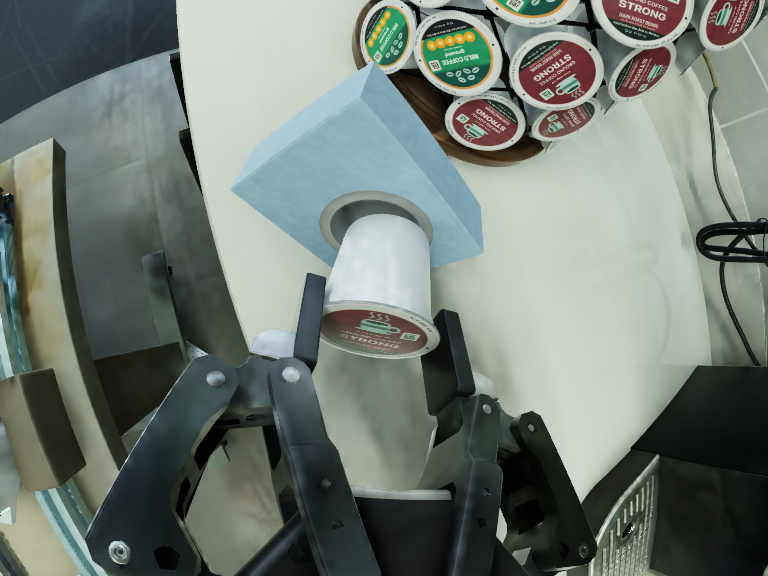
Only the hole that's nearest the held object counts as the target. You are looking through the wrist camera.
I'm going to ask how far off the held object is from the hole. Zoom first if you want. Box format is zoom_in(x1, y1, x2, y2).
zoom_in(280, 160, 490, 370)
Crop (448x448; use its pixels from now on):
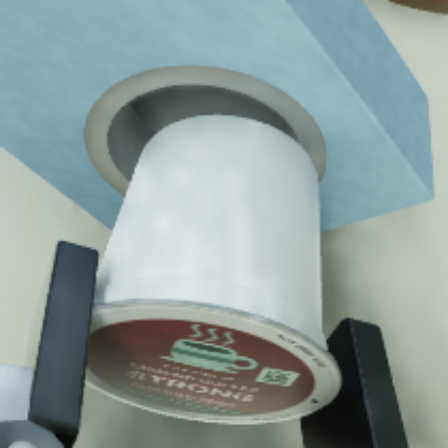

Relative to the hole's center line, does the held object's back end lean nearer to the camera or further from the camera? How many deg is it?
Further, 1 degree

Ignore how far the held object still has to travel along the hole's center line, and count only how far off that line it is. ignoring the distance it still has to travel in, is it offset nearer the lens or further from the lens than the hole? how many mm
further from the lens, 2.7 mm

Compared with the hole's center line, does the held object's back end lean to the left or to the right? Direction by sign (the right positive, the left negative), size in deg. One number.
-1

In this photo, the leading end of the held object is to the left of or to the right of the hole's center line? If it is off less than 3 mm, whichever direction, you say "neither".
Right

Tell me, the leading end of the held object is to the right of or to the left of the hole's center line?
Right
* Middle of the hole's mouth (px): (203, 154)
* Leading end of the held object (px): (229, 171)
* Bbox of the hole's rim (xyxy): [107, 84, 302, 212]
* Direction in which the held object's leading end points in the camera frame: [0.14, -0.85, 0.50]
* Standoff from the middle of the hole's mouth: 1.2 mm
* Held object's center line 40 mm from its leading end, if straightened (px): (202, 350)
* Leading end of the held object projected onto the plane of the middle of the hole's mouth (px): (229, 167)
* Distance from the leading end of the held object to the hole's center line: 6.2 mm
